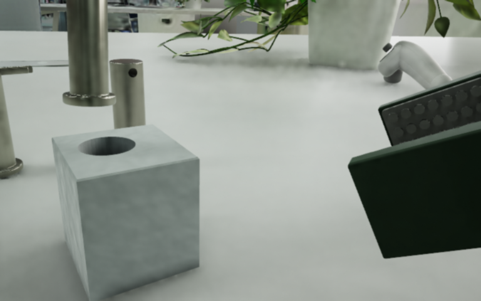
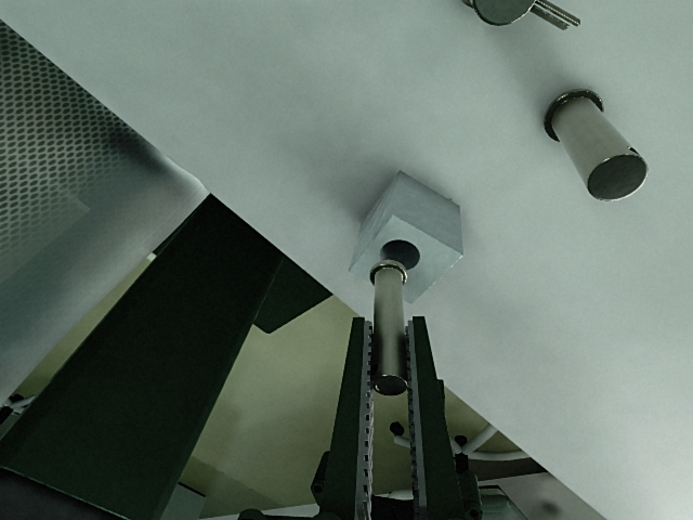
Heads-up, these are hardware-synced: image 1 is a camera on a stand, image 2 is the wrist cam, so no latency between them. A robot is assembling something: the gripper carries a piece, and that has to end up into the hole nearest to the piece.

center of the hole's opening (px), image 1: (107, 145)
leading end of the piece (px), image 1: (89, 103)
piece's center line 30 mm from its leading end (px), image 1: (87, 17)
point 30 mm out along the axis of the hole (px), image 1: (100, 67)
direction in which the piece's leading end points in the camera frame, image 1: [-0.07, 0.97, 0.25]
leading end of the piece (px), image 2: (388, 273)
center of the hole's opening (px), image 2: (399, 255)
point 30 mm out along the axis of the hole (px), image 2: (394, 295)
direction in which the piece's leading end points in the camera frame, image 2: [0.07, -0.62, 0.78]
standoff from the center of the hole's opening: 17 mm
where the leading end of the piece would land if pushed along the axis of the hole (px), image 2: (391, 251)
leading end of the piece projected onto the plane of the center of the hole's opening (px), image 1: (94, 147)

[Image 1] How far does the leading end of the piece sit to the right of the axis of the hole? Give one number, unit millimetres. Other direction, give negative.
-5

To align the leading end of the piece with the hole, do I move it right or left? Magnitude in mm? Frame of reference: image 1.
right, 5 mm

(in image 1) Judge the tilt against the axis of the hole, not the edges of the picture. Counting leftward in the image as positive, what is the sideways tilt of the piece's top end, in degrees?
-3.5°

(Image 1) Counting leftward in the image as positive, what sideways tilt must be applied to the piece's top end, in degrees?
3.5°

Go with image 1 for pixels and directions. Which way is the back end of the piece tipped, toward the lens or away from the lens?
Away from the lens
